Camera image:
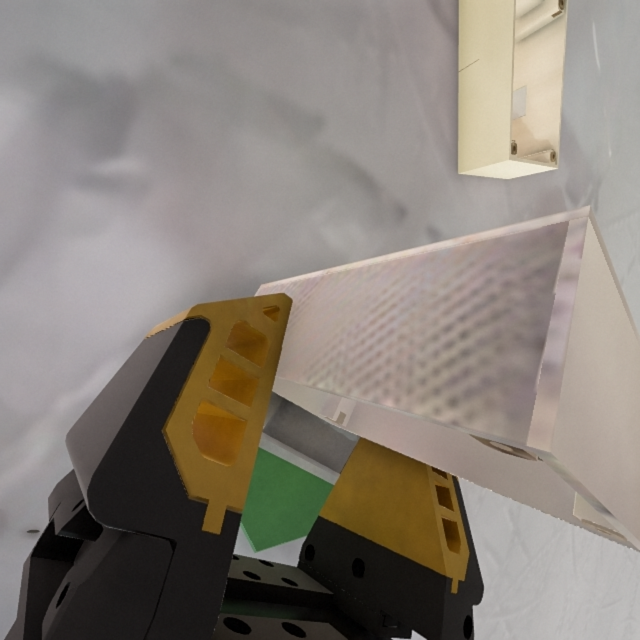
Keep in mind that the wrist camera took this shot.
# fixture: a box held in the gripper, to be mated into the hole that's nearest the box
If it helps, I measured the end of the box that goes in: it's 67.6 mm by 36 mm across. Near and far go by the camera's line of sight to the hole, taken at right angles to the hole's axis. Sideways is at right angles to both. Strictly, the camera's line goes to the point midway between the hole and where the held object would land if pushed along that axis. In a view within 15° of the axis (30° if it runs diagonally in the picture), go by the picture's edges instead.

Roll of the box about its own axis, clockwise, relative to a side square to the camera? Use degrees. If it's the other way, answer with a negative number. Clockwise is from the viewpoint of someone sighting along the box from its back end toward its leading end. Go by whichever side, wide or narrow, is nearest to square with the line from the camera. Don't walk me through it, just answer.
+17
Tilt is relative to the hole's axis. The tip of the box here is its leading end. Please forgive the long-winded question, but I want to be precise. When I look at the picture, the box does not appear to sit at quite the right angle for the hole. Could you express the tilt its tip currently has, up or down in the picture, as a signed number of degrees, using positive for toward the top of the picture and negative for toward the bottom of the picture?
-6°
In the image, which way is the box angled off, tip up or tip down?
Tip down
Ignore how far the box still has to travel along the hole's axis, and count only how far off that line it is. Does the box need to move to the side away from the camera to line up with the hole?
Yes
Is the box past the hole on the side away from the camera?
No
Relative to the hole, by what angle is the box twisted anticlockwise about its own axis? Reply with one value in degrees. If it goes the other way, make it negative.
+3
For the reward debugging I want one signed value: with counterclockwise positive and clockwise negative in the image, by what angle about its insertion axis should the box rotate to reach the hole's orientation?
-3°
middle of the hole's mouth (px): (330,429)
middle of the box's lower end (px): (298,359)
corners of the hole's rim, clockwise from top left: (305,364), (385,424), (351,484), (258,435)
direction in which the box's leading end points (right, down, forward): [-0.57, -0.02, 0.82]
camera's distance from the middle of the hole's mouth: 17.4 cm
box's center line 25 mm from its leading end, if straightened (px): (329,373)
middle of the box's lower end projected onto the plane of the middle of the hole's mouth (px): (293,356)
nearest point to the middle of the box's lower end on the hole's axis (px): (336,433)
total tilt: 6 deg
